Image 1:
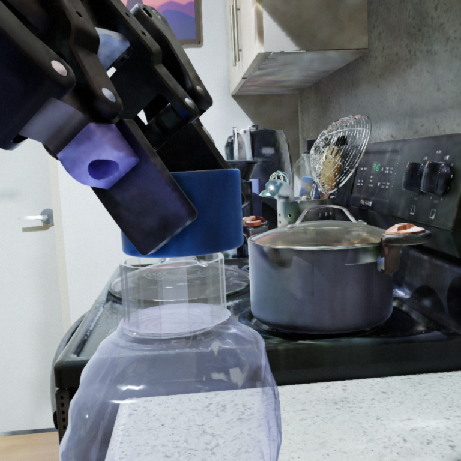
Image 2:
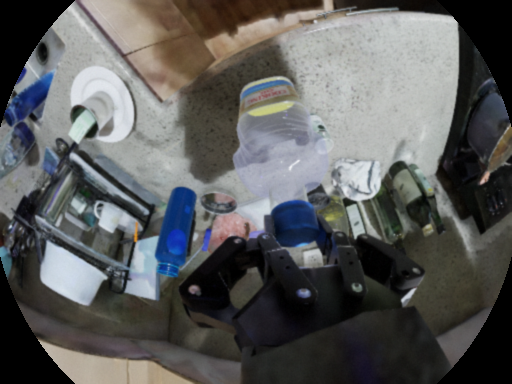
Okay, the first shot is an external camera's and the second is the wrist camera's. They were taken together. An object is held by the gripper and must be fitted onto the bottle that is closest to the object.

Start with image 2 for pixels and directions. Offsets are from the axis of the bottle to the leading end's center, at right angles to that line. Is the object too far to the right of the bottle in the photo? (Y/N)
Y
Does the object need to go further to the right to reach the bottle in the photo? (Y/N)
N
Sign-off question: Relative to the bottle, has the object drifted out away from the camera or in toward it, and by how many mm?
Out away from the camera, 4 mm
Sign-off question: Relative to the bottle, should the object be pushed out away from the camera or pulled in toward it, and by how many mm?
In toward the camera, 4 mm
